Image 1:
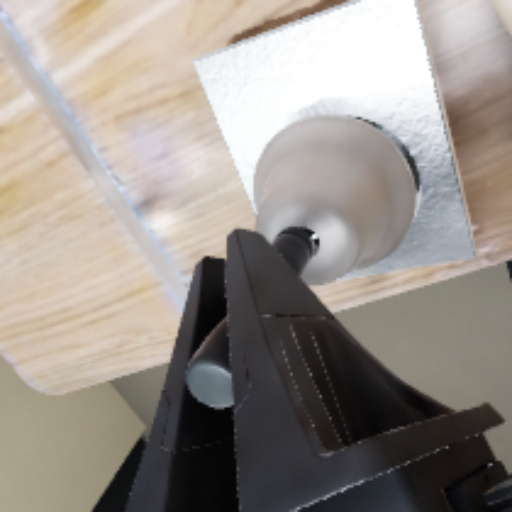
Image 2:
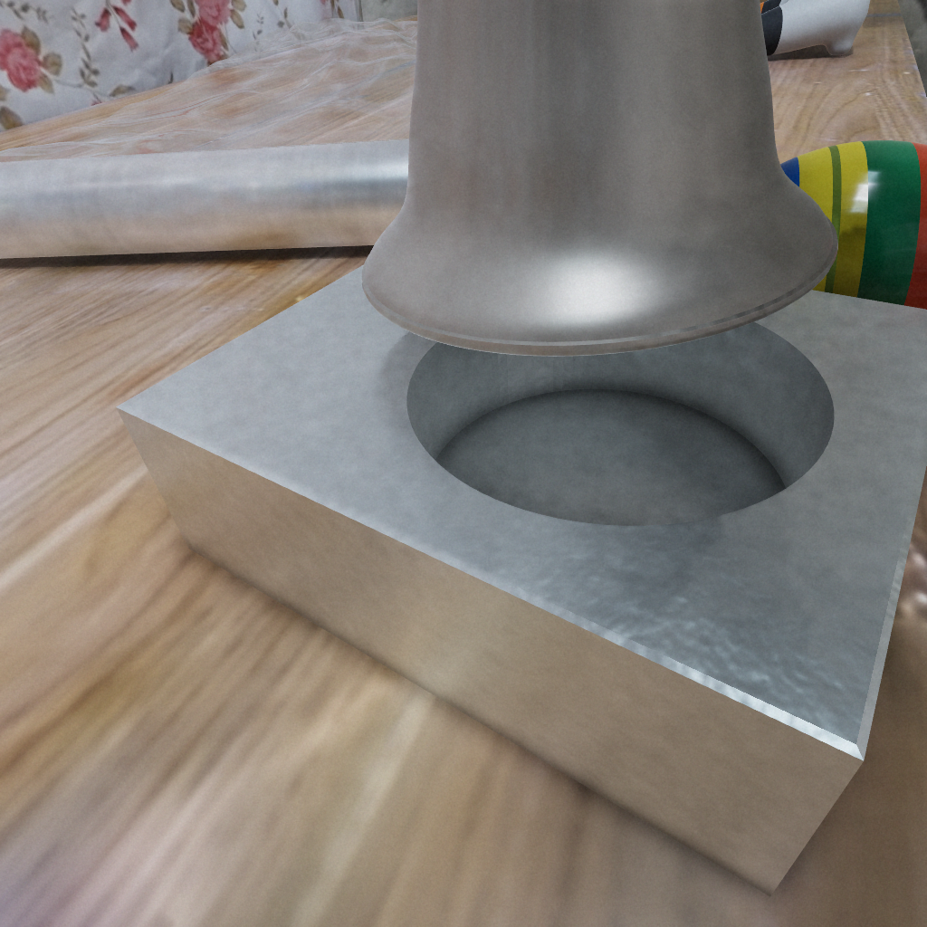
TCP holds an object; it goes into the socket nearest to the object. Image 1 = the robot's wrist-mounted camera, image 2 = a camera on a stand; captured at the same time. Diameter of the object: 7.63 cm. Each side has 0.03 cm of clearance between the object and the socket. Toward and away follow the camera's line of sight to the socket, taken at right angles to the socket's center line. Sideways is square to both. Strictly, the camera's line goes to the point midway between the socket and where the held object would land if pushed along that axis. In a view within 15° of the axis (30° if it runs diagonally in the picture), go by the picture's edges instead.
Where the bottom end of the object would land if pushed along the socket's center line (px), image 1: (341, 178)
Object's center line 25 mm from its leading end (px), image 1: (318, 217)
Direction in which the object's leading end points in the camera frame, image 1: [0.25, -0.37, 0.89]
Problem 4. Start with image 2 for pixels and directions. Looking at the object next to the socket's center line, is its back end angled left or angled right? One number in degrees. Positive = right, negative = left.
-3.7
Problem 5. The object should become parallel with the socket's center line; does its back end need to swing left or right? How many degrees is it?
3.7° right
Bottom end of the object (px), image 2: (583, 249)
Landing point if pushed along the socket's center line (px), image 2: (578, 370)
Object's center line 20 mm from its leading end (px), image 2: (580, 120)
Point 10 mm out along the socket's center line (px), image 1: (340, 197)
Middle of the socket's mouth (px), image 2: (608, 380)
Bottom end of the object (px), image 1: (332, 196)
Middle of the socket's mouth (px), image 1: (343, 190)
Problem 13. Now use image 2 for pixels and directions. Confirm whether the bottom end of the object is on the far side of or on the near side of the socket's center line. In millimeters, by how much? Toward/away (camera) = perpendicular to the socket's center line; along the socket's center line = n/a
3.2 mm to the far side
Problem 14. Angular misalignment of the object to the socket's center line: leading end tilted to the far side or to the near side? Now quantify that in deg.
1.1° to the near side
